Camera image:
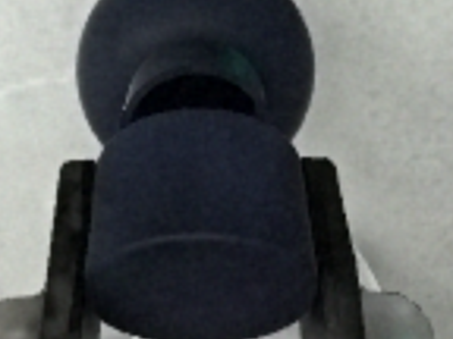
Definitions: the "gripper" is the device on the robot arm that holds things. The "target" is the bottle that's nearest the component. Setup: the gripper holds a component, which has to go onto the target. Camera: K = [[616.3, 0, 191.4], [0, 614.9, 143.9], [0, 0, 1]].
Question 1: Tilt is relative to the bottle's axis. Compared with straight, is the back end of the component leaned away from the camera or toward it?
Away from the camera
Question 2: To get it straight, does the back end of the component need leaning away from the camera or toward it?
Toward the camera
